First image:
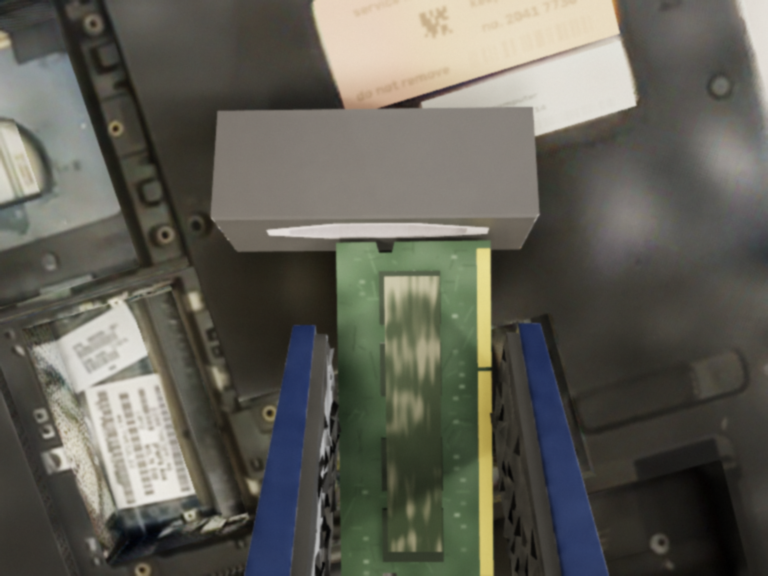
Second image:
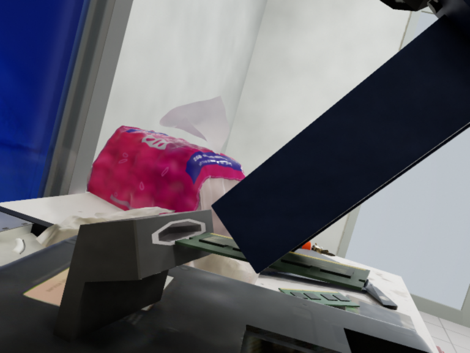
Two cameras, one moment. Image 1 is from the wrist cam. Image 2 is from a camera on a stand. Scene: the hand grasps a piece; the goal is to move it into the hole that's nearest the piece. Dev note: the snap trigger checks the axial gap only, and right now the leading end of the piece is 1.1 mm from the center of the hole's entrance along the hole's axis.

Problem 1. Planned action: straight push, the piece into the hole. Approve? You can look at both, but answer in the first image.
Not yet. Tilt the piece's back end 16.1° towards the camera, pivoting on its leading end. Move the piece 6.6 mm left and 3.2 mm towards the camera. Then push it straight in.
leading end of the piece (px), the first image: (413, 241)
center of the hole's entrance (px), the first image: (377, 230)
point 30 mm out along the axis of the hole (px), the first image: (377, 394)
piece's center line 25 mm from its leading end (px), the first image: (414, 373)
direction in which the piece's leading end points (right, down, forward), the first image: [-0.01, -1.00, -0.03]
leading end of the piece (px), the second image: (193, 237)
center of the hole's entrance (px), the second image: (181, 231)
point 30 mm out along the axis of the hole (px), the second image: (257, 225)
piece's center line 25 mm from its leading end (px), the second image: (253, 252)
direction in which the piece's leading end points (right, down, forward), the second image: [-0.92, -0.17, 0.36]
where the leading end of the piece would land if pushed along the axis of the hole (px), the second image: (190, 237)
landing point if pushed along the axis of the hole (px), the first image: (412, 236)
